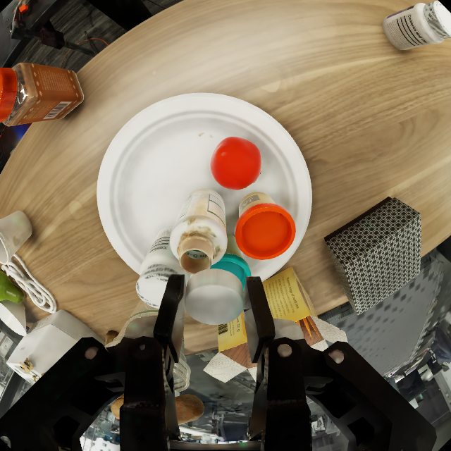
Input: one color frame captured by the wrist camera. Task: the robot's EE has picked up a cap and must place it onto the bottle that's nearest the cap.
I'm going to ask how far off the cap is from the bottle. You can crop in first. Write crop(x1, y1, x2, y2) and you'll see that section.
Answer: crop(150, 190, 280, 320)
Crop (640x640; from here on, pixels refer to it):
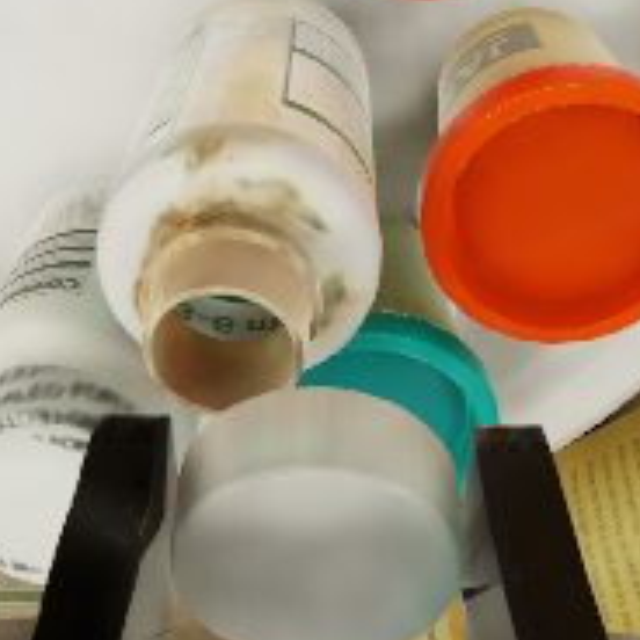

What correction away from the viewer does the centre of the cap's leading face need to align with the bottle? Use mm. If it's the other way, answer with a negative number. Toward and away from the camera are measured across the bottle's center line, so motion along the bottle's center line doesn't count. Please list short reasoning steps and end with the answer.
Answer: Leading end at [318, 494], bottle at [222, 355]
Gap along the axis ≈ 35.0 mm
Pushed straight on, it lands at [326, 296]
Its miss has a component of 71.4 px toward the viewer
Scale that way ≈ 6.39 px/mm
Offset = 71.4 / 6.39 = 11.2 mm
So: 11.2

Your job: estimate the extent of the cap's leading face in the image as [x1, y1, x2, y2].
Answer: [179, 384, 458, 585]

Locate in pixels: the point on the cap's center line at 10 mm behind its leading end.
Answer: [315, 568]

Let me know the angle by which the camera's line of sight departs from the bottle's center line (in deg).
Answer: 38°

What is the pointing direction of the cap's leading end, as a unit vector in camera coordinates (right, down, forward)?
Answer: [-0.02, -0.43, 0.90]

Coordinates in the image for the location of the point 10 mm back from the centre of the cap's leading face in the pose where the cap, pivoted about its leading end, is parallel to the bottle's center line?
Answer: [315, 570]
